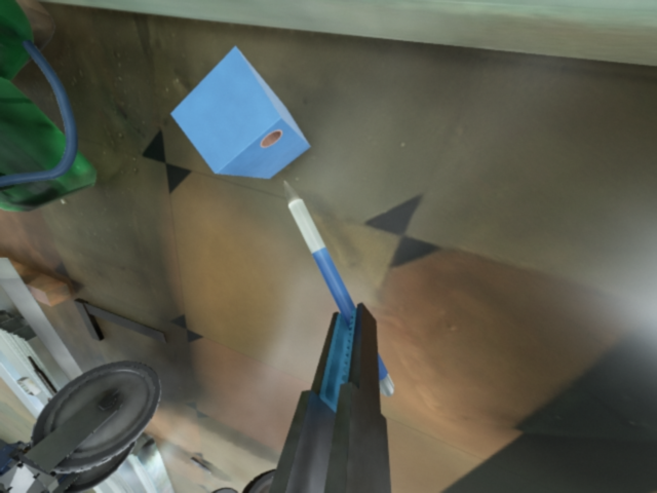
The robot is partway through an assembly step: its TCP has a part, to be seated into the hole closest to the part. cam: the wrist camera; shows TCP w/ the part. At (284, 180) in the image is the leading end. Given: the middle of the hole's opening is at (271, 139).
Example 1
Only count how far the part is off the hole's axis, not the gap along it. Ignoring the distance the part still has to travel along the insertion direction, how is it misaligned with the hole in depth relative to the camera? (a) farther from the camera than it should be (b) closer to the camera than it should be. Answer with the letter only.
b
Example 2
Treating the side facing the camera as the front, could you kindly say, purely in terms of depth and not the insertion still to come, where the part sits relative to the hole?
In front of it
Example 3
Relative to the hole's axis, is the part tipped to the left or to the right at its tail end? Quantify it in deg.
left, 7.0 degrees
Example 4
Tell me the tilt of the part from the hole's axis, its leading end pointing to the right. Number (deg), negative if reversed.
7.0
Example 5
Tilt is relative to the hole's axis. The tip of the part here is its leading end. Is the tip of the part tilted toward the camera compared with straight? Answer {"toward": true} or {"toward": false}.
{"toward": false}
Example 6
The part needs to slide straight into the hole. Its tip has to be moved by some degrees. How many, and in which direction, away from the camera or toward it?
15.5 degrees, toward the camera.
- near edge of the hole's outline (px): (269, 134)
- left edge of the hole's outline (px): (262, 145)
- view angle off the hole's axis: 69.6 degrees
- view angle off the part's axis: 64.0 degrees
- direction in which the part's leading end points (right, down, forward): [-0.45, -0.89, 0.08]
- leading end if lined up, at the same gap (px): (295, 174)
